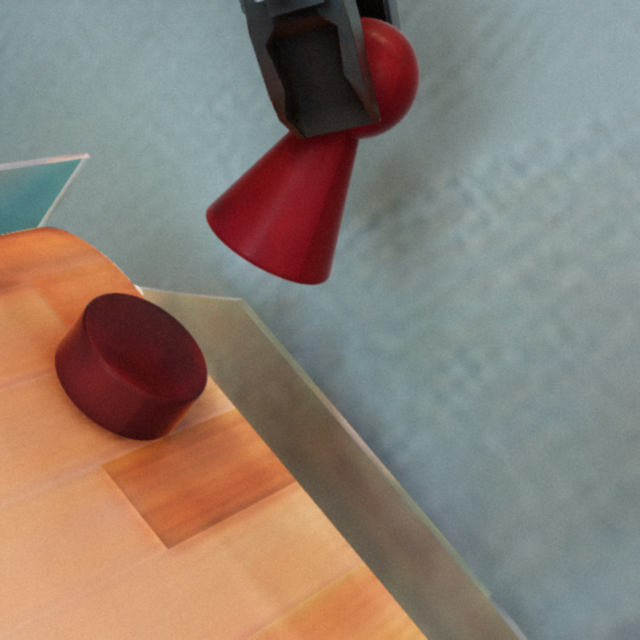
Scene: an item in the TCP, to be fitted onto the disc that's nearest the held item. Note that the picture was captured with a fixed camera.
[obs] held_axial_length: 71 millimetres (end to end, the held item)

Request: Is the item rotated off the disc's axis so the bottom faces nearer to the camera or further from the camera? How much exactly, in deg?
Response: Nearer, 10°

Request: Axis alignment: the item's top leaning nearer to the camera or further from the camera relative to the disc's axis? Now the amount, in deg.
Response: Further, 10°

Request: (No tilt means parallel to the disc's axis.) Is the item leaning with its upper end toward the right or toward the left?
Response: Its upper end is leaning toward the left.

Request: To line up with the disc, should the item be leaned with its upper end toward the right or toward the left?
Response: Its upper end should be leaned toward the right.

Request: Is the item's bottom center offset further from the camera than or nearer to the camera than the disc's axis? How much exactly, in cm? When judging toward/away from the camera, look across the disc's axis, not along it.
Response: Further, 2.4 cm
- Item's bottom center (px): [266, 246]
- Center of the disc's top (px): [148, 345]
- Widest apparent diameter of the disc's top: 145 px
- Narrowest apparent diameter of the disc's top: 83 px
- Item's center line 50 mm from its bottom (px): [353, 92]
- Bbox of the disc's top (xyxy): [84, 291, 208, 402]
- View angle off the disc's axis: 55°
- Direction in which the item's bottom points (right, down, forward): [-0.48, 0.81, 0.35]
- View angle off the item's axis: 71°
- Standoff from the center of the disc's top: 3.5 cm
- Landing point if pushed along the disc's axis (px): [200, 326]
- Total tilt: 13°
